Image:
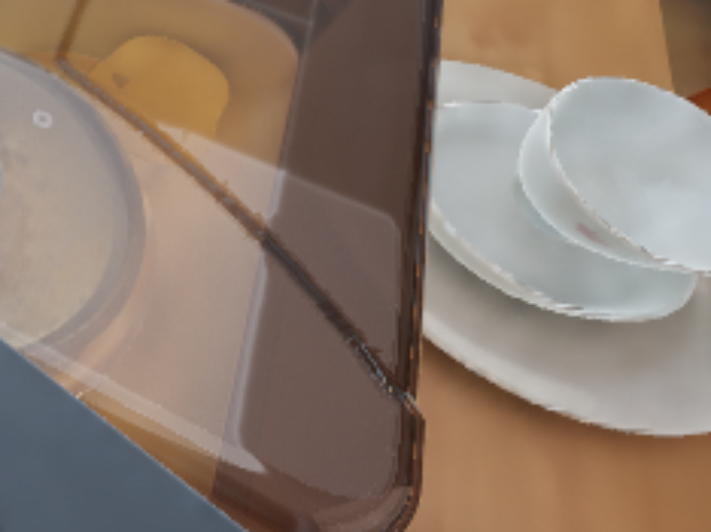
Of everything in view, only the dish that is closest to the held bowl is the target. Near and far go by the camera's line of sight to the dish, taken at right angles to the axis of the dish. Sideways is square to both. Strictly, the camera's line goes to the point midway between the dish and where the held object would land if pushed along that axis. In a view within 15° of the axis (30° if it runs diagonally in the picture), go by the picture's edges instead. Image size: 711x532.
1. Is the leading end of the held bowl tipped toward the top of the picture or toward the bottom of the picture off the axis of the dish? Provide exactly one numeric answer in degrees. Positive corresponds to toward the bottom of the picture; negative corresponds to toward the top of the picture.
-7
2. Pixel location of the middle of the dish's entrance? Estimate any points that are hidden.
(549, 199)
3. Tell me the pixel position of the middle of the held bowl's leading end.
(556, 203)
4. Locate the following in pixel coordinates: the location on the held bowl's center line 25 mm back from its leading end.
(598, 189)
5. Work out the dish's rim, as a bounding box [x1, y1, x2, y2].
[419, 103, 693, 314]
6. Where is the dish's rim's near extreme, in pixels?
(465, 239)
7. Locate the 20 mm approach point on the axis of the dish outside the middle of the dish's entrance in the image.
(579, 184)
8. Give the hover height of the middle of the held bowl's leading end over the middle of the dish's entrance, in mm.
4.7
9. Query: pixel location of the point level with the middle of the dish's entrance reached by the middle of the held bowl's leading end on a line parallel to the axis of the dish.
(549, 206)
